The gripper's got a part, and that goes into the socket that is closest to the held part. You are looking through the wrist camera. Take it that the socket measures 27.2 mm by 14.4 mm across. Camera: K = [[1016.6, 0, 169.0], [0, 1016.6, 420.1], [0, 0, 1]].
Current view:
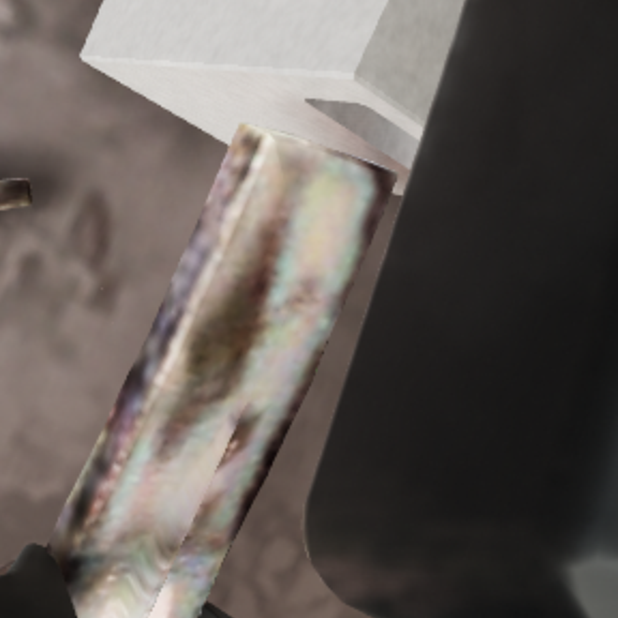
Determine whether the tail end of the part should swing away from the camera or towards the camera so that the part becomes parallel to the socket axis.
Towards
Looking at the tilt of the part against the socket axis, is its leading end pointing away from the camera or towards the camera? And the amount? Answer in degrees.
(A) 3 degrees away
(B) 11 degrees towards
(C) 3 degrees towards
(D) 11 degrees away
B
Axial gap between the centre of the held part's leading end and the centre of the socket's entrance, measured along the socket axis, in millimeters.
3.0 mm
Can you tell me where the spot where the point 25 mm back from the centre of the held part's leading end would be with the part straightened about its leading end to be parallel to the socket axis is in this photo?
(243, 318)
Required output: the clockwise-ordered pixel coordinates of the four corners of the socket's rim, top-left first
(296, 96), (366, 103), (509, 200), (435, 186)
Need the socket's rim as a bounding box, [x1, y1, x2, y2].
[296, 96, 509, 200]
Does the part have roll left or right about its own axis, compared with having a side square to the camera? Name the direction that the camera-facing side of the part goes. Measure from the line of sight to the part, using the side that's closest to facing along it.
Right
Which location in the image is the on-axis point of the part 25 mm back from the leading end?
(248, 317)
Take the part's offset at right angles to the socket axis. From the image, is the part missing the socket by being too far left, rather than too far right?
Yes
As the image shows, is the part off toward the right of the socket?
No
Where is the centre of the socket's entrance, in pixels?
(403, 149)
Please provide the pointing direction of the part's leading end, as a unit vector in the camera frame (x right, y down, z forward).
[0.37, -0.87, -0.31]
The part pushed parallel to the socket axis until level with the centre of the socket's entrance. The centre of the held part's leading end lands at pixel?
(335, 119)
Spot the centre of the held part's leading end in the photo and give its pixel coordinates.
(325, 141)
